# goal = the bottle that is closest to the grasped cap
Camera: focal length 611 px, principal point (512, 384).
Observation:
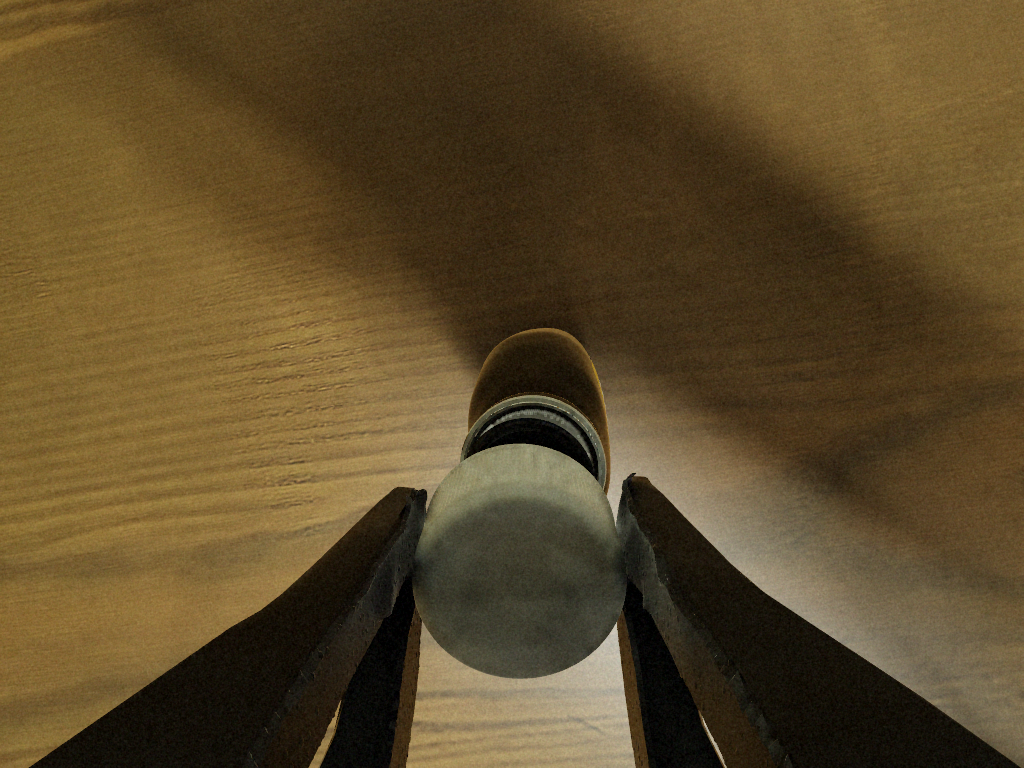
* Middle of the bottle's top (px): (527, 485)
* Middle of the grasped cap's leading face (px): (519, 533)
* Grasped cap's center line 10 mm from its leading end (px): (519, 565)
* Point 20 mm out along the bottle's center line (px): (516, 522)
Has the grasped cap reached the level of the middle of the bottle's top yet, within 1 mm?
No
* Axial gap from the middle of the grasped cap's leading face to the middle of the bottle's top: 0.0146 m
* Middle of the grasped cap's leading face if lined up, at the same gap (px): (519, 510)
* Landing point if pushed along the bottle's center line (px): (527, 505)
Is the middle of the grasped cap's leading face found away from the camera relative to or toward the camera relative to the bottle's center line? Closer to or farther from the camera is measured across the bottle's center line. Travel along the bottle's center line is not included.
Away
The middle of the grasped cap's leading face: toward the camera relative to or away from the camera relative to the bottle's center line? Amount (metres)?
0.0036 m away
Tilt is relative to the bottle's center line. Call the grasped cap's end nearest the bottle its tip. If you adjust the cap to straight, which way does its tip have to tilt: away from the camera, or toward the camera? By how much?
Away from the camera, 5 degrees
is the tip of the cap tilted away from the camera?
no
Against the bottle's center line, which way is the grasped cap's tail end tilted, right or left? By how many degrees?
7 deg right
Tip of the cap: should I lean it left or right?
Right.
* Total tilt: 8 deg
